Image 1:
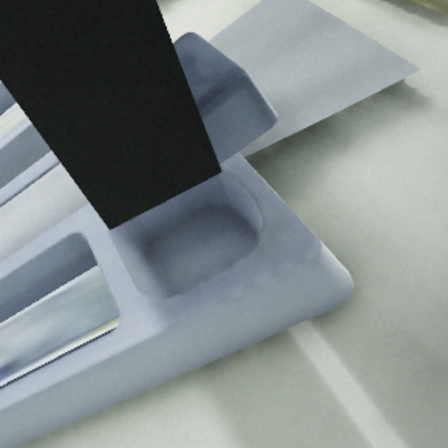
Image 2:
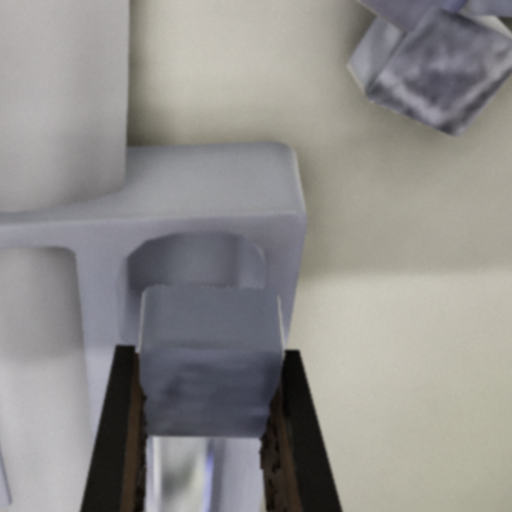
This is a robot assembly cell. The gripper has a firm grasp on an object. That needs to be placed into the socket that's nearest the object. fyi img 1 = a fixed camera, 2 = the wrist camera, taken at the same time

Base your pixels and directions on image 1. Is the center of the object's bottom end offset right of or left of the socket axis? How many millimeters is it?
17 mm right
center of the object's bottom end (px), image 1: (191, 141)
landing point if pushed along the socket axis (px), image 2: (191, 249)
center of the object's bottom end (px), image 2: (207, 331)
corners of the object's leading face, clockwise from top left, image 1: (121, 153), (223, 71), (286, 123), (157, 214)
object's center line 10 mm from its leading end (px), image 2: (207, 368)
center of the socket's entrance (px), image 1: (173, 228)
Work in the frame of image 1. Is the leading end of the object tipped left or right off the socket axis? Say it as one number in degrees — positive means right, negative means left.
5.7
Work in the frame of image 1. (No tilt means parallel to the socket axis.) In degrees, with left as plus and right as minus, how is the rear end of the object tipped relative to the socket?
+5.7°
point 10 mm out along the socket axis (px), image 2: (198, 328)
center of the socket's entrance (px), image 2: (193, 300)
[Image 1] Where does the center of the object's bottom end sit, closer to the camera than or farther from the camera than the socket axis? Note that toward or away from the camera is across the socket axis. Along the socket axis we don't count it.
farther
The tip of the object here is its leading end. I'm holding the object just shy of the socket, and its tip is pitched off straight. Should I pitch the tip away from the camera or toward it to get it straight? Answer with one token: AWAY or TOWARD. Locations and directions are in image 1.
AWAY
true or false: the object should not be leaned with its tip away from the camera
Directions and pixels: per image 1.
false
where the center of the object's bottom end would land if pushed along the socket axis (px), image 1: (225, 194)
